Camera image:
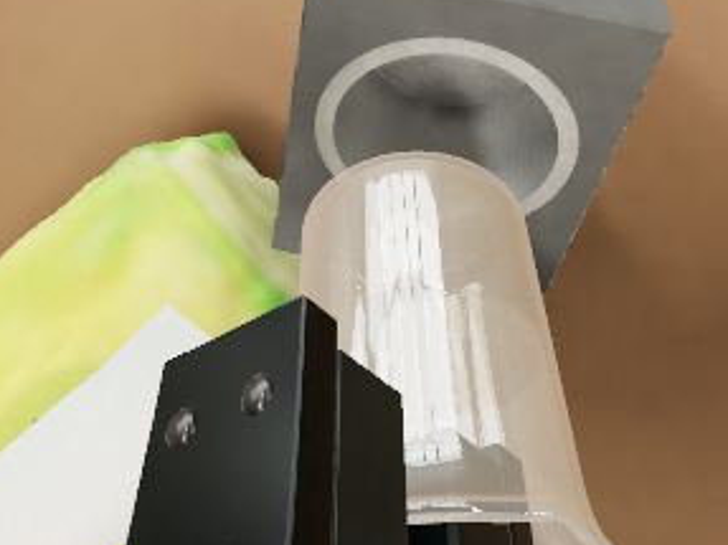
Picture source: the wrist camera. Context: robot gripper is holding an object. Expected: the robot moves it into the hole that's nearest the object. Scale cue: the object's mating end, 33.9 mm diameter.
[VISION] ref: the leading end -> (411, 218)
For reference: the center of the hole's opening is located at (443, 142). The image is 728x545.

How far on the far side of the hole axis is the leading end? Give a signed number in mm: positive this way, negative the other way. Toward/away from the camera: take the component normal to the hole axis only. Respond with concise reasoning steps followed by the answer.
Leading end at (411, 218), hole at (443, 142)
Gap along the axis ≈ 16.6 mm
Pushed straight in, it lands at (420, 143)
Its miss has a component of 3.6 px away from the camera
Scale that way ≈ 4.2 px/mm
Offset = 3.6 / 4.2 = 0.9 mm
=> 0.9
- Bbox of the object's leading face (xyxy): [309, 144, 515, 282]
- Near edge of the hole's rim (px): (453, 54)
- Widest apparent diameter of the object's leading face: 206 px
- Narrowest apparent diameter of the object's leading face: 137 px
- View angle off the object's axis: 50 degrees
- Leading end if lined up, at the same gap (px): (436, 217)
